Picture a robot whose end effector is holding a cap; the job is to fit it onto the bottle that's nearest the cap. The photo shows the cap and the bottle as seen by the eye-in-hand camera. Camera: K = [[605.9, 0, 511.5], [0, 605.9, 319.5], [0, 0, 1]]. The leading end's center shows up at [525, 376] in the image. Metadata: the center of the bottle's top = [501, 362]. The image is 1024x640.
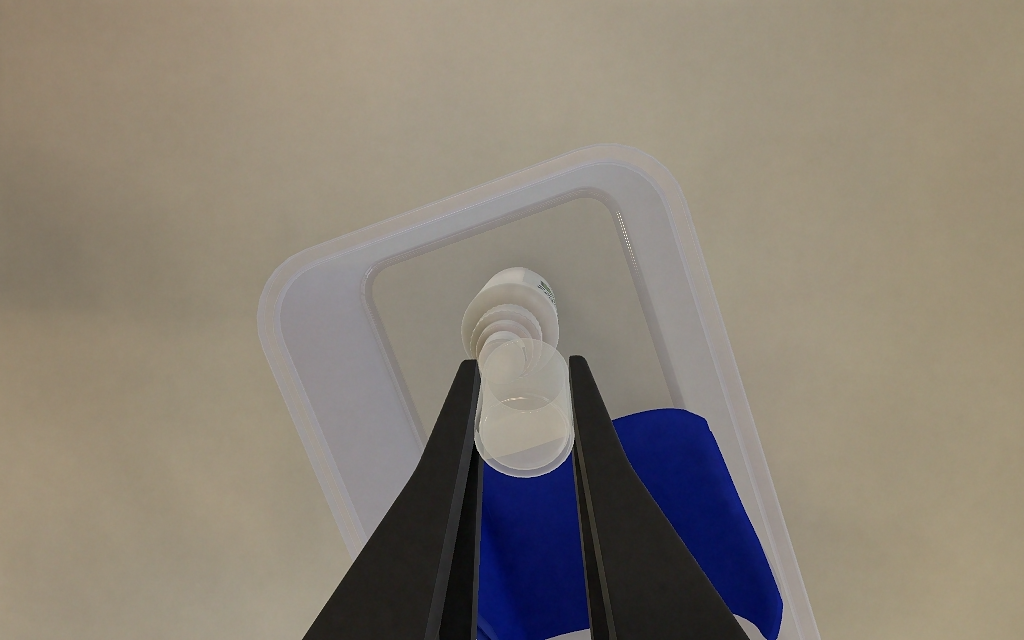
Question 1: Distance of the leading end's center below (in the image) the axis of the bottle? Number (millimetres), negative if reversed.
-2.5
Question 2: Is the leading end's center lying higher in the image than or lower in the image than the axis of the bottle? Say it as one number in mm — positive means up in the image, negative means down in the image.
2.5
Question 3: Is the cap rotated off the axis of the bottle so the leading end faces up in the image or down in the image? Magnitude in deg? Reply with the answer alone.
up, 14 degrees
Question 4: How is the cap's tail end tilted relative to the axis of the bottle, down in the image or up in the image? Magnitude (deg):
down, 14 degrees
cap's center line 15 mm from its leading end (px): [524, 408]
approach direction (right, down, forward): [0.05, -0.17, 0.98]
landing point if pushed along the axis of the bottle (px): [527, 354]
